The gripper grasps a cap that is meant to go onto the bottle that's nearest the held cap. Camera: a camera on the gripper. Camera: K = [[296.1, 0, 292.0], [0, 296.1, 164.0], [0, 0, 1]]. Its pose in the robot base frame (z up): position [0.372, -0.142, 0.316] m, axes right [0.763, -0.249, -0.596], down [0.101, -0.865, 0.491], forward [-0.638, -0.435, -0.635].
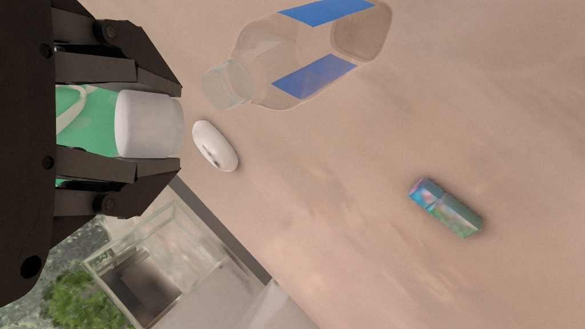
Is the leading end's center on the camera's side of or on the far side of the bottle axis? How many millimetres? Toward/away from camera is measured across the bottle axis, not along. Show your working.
Leading end at (174, 127), bottle at (218, 90)
Gap along the axis ≈ 40.9 mm
Pushed straight on, it lands at (231, 99)
Its miss has a component of 8.2 px towards the camera
Scale that way ≈ 0.96 px/mm
Offset = 8.2 / 0.96 = 8.5 mm
Final answer: 8.5 mm to the camera's side
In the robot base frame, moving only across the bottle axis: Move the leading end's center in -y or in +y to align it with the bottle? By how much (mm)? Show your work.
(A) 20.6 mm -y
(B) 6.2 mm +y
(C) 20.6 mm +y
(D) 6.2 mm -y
Move down in the image ≈ -8.1 mm, along [0.20, -0.98, 0.00]
Move away from the camera ≈ 8.5 mm, along [-0.98, -0.20, 0.00]
y: -8.1 × -0.98 + 8.5 × -0.2 = 6.2 mm
Final answer: B
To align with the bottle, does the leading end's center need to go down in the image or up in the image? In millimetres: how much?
8.1 mm up
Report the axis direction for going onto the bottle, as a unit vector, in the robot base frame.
[0.00, 0.00, -1.00]
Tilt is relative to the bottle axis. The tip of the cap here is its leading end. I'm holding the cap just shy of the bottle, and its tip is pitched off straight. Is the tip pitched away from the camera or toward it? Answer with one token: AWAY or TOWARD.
TOWARD
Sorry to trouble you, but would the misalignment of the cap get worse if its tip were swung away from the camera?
No
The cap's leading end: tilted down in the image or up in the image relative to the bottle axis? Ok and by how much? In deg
29 degrees down
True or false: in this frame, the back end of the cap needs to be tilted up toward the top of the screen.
False
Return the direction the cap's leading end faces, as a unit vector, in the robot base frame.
[0.16, -0.46, -0.87]
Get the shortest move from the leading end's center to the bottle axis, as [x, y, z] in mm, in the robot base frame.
[-10.0, 6.1, 0.0]
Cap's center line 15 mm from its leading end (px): (142, 125)
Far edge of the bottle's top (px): (207, 95)
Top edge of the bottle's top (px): (207, 69)
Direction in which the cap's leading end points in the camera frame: [0.76, -0.01, 0.65]
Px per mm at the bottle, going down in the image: 1.7
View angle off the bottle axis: 55 degrees
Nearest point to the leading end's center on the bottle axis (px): (159, 116)
